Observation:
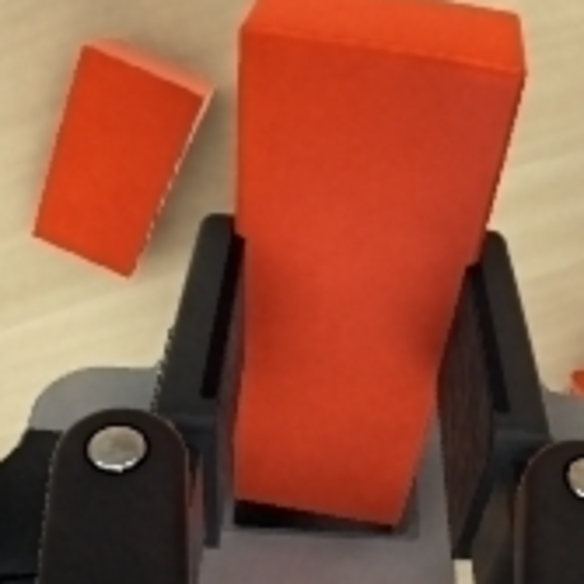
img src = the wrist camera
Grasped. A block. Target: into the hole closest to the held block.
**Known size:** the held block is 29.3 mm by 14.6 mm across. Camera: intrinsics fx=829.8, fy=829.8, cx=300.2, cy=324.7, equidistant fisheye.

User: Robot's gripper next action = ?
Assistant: Twist the block 8° anticlockwise, as seen from its rear end. Then guide it straight in.
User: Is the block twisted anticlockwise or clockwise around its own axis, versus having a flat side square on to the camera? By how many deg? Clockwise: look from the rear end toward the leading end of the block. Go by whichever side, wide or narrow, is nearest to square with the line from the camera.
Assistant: 1° clockwise
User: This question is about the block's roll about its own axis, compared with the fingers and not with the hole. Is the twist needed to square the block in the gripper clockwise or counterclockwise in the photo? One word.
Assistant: counterclockwise
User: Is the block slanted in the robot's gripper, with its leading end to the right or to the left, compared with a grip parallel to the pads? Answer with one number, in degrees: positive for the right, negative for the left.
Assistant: -1
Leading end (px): (321, 480)
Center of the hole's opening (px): (320, 490)
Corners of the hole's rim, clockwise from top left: (237, 446), (403, 456), (408, 534), (231, 525)
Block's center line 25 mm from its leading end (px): (334, 394)
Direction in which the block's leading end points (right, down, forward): [-0.06, 0.68, 0.73]
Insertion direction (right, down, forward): [-0.08, 0.66, 0.75]
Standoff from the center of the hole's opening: 3.4 mm
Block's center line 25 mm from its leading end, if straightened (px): (337, 398)
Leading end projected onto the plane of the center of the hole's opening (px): (319, 489)
